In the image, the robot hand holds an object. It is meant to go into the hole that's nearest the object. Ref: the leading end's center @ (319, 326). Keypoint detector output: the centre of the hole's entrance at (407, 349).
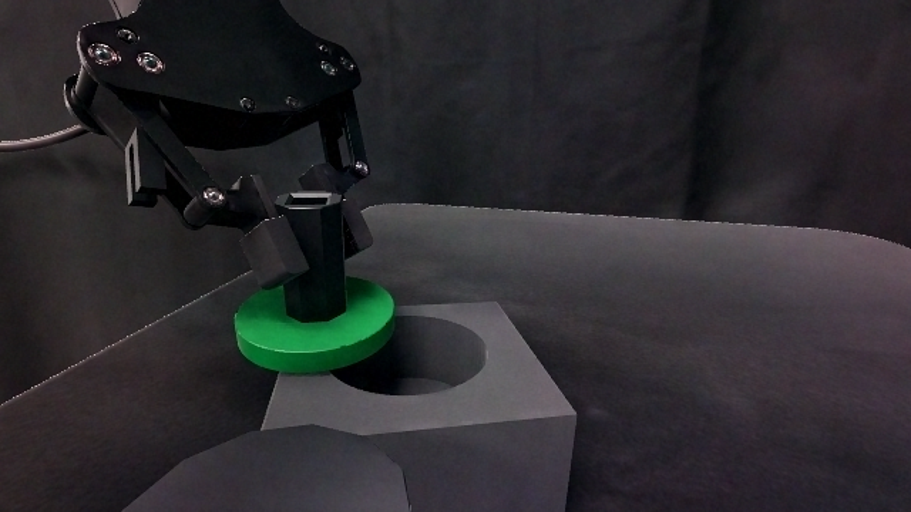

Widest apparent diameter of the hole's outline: 164 px
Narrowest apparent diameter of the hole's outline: 79 px
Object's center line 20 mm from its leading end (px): (315, 277)
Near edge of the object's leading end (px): (313, 373)
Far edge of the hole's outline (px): (400, 315)
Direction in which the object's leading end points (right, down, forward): [-0.05, 0.92, 0.39]
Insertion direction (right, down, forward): [-0.03, 0.96, 0.29]
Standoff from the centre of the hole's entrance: 4.0 mm
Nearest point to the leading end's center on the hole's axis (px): (407, 338)
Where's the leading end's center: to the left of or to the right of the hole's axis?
Left
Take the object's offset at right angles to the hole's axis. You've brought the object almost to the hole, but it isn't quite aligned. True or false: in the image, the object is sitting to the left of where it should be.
True
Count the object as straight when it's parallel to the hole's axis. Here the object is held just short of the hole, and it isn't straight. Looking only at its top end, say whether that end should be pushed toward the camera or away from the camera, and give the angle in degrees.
Away from the camera, 6°
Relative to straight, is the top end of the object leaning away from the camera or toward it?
It leans 6 degrees toward the camera.
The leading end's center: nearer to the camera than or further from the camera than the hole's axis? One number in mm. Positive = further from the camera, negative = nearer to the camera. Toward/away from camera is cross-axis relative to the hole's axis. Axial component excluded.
13.7
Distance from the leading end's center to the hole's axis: 33.4 mm
